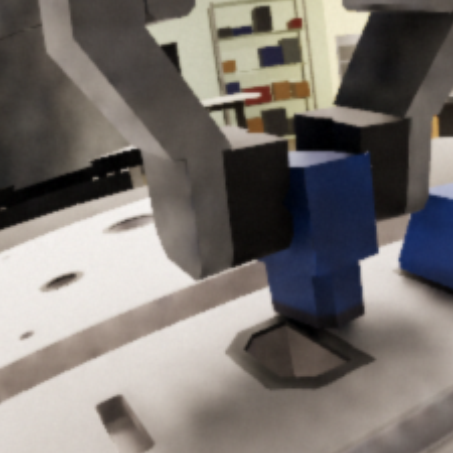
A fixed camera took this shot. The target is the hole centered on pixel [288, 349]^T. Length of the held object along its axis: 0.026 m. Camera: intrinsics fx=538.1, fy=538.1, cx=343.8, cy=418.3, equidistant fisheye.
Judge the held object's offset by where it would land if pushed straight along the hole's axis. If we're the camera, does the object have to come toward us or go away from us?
toward us
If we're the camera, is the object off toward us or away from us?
away from us
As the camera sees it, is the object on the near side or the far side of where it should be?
the far side
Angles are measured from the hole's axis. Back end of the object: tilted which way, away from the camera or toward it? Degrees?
Away from the camera, 2.2°
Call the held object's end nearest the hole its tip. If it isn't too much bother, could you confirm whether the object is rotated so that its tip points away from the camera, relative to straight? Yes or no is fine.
No
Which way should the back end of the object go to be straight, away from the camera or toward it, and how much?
Toward the camera, 2.2 degrees.
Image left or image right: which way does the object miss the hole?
Image right
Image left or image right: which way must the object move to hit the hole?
Image left
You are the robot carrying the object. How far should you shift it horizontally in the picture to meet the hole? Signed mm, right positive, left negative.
-5 mm
